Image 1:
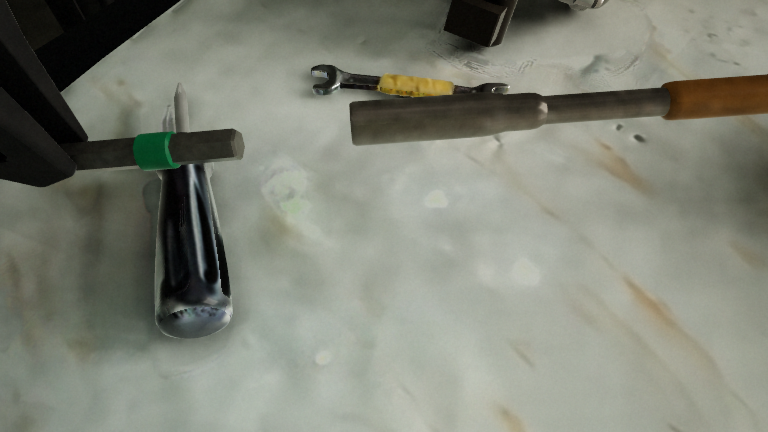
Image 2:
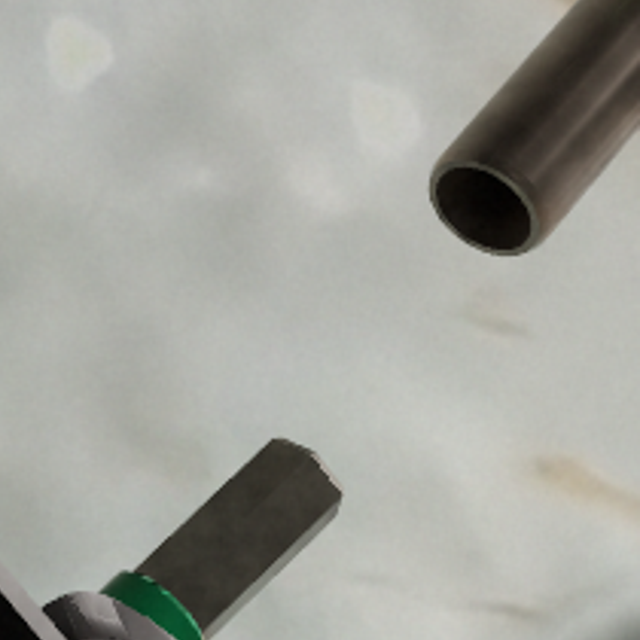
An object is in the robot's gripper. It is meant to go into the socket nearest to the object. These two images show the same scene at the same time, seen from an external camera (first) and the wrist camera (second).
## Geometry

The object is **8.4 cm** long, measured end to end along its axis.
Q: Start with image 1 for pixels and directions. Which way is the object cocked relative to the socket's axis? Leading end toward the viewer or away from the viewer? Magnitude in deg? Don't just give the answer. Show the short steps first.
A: Leading end at (239, 144)
30 mm back along its center line: (137, 153)
If it were straight, that would be at (130, 152)
The difference has a component of 5.3 px away from the viewer
At about 1.58 px/mm, that's 5.3 / 1.58 = 3.4 mm
Its tail end leans asin(3.4 / 30) = 7° that way, so its leading end points toward the viewer
Final answer: 7° toward
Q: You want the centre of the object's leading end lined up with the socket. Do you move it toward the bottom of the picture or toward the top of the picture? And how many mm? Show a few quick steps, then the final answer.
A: Leading end at (239, 144), socket at (351, 124)
Gap along the axis ≈ 31.1 mm
Pushed straight in, it lands at (351, 135)
Its miss has a component of 11.4 px toward the bottom of the picture
Scale that way ≈ 3.64 px/mm
Offset = 11.4 / 3.64 = 3.1 mm
Final answer: 3.1 mm up
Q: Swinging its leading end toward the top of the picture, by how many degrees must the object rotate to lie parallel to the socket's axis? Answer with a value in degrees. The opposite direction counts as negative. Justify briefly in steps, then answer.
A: Leading end at (239, 144)
30 mm back along its center line: (137, 153)
If it were straight, that would be at (130, 152)
The difference has a component of 1.5 px toward the bottom of the picture
At about 3.63 px/mm, that's 1.5 / 3.63 = 0.4 mm
Its tail end leans asin(0.4 / 30) = 1° that way, so its leading end points toward the top of the picture
Final answer: -1
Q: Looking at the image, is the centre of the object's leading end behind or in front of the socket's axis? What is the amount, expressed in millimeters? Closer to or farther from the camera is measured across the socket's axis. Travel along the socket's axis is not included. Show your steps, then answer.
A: Image 1: leading end at (239, 144), socket at (351, 124)
Image 2: leading end at (310, 472), socket at (483, 209)
Let g be the gap along the axis, d the offset away from image 1's camera, and s the offset downward in image 1
s ≈ 3.1 mm
In image 1 it looks 31.2 mm out along the axis: 1.0 g - 0.04 d = 31.2
In image 2 it looks 3.5 mm across the axis (right is positive): -0.88 d + 0.48 s = 3.5
Solving: g = 31.1 mm, d = -2.3 mm
Final answer: 2.3 mm in front
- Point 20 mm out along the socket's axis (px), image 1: (279, 129)
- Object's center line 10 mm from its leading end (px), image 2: (232, 546)
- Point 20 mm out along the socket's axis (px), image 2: (357, 354)
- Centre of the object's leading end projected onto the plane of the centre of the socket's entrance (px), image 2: (506, 241)
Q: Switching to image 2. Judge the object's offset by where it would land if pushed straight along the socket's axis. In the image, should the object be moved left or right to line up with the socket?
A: Left
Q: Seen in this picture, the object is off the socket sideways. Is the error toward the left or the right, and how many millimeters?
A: Toward the right, 3.5 mm
